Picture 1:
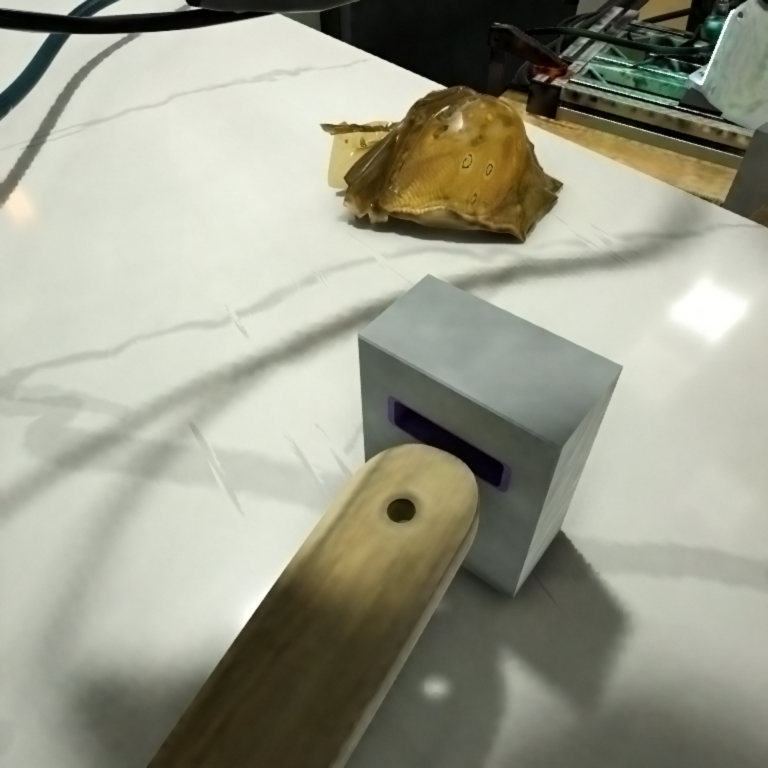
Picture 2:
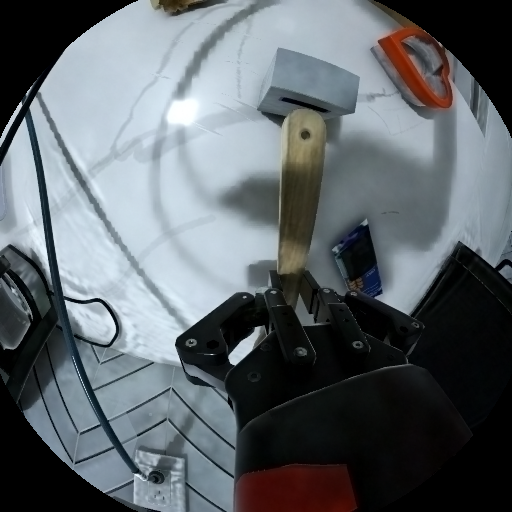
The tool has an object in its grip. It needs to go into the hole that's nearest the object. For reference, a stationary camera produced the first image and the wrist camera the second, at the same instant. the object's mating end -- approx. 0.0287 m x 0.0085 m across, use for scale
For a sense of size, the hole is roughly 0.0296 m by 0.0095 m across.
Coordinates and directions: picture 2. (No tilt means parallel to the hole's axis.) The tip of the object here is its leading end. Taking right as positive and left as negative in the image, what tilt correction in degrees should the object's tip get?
8°
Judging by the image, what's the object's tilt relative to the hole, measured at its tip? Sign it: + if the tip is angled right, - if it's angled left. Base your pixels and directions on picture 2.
-8°
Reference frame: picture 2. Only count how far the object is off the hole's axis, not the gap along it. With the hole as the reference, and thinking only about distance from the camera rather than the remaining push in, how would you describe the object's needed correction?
Closer to the camera
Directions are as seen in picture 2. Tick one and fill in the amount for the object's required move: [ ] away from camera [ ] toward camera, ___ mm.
Toward camera, 2.5 mm
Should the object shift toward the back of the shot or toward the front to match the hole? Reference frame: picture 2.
Toward the front
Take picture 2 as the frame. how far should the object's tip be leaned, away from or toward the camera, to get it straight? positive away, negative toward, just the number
+3°
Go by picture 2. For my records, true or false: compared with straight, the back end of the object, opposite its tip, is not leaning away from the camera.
False
